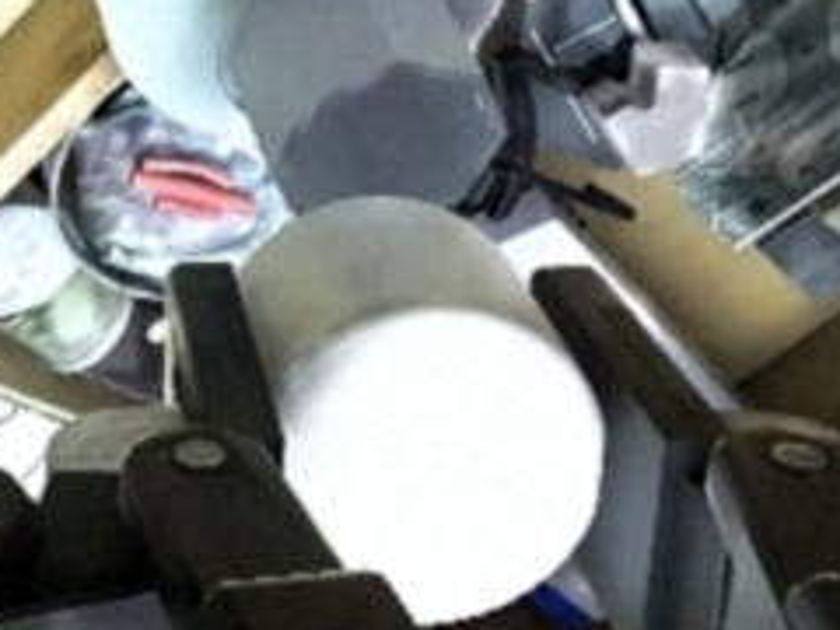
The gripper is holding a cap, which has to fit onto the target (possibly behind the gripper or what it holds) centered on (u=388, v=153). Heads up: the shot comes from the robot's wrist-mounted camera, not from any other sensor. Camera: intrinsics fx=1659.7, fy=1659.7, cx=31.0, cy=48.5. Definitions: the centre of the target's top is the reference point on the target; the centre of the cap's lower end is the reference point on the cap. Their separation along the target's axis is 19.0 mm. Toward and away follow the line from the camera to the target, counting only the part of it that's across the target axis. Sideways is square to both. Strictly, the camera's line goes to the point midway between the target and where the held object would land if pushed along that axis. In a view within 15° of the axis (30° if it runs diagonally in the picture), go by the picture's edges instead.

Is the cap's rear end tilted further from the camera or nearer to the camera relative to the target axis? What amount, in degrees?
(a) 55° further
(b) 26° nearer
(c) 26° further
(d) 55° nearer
b

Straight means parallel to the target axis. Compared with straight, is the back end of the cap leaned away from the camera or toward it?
Toward the camera

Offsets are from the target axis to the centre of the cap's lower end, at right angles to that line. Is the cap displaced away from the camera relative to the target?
Yes

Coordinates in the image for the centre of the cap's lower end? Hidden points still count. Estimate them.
(371, 340)

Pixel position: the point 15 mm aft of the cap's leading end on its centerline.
(401, 413)

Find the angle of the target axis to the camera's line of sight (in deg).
49

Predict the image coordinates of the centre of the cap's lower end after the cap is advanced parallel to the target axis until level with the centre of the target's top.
(318, 208)
